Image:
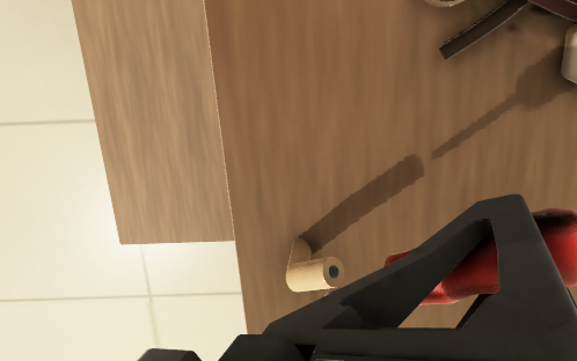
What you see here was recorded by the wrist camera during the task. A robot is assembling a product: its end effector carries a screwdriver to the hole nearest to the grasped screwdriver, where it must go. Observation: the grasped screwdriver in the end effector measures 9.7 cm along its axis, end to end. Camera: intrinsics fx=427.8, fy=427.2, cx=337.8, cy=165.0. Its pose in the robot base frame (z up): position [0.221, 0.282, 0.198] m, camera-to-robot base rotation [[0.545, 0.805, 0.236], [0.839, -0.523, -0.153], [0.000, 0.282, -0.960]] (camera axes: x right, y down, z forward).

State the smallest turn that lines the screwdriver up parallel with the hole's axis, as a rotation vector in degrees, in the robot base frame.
[9, 0, 0]
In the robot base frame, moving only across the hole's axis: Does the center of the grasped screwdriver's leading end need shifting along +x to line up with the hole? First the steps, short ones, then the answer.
Move down in the image ≈ -9.9 mm, along [0.77, -0.36, 0.52]
Move farther from the camera ≈ 8.6 mm, along [0.64, 0.44, -0.63]
x: -9.9 × 0.77 + 8.6 × 0.64 = -2.1 mm
=> no
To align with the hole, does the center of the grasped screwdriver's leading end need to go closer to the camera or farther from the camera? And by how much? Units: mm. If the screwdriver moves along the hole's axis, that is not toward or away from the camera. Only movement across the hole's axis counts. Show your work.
Leading end at (322, 299), hole at (333, 271)
Gap along the axis ≈ 0.8 mm
Pushed straight in, it lands at (320, 299)
Its miss has a component of 15.9 px closer to the camera
Scale that way ≈ 1.85 px/mm
Offset = 15.9 / 1.85 = 8.6 mm
=> 8.6 mm farther
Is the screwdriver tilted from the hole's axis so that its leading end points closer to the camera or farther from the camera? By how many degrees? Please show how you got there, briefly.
If it were straight, the screwdriver would be seen about 42° from end-on
It's seen about 49° from end-on
Its rear end leans 49 - 42 = 7° farther from the camera, so its leading end points closer to the camera
=> 7 degrees closer
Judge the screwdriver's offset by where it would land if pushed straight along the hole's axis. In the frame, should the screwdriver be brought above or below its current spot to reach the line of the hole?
Above
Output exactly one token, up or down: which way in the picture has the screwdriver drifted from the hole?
down
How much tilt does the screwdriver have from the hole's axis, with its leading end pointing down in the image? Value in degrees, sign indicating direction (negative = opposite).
5
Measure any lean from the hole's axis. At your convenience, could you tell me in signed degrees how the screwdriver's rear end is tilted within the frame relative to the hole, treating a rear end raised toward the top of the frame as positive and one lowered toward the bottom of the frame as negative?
+5°
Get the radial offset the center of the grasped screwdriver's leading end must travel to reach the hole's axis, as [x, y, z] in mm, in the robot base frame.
[-2.2, 7.4, -10.7]
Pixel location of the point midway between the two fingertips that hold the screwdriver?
(515, 230)
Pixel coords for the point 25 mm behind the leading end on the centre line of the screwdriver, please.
(374, 287)
